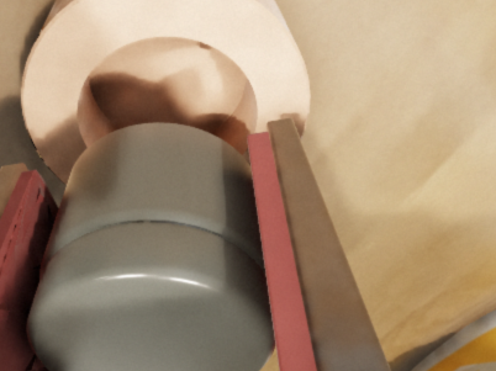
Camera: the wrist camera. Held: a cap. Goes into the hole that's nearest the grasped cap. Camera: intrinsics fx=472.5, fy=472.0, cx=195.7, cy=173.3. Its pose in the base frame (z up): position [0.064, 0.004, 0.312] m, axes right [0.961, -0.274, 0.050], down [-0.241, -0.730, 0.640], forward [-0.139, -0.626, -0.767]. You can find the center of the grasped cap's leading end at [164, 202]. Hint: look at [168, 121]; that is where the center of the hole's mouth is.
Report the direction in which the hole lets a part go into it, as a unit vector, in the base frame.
[0.00, 0.00, -1.00]
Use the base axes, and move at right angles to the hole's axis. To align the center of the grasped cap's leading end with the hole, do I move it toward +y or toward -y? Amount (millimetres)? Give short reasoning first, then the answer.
Move to the right ≈ 0.8 mm, along [0.95, -0.31, 0.00]
Move further from the camera ≈ -3.8 mm, along [-0.31, -0.95, 0.00]
y: 0.8 × -0.31 + -3.8 × -0.95 = 3.4 mm
=> 3.4 mm +y
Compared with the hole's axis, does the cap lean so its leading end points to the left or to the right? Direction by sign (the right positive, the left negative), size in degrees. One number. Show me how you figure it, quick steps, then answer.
Leading end at [164, 202]
20 mm back along its center line: [155, 305]
If it were straight, that would be at [163, 306]
The difference has a component of 8.2 px to the left
At about 7.62 px/mm, that's 8.2 / 7.62 = 1.1 mm
Its back end leans asin(1.1 / 20) = 3° that way, so its leading end points to the right
=> +3
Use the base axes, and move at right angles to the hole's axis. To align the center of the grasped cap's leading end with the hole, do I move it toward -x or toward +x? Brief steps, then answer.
Move to the right ≈ 0.8 mm, along [0.95, -0.31, 0.00]
Move further from the camera ≈ -3.8 mm, along [-0.31, -0.95, 0.00]
x: 0.8 × 0.95 + -3.8 × -0.31 = 1.9 mm
=> +x
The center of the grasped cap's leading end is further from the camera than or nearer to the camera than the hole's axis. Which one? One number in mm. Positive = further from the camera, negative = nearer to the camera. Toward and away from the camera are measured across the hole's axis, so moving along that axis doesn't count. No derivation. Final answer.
+3.8
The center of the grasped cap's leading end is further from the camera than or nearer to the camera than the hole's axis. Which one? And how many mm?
3.8 mm further
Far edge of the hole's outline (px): [168, 188]
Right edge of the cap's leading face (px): [258, 205]
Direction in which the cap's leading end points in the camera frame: [0.00, -0.64, 0.77]
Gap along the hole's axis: 18.1 mm
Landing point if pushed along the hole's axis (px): [164, 138]
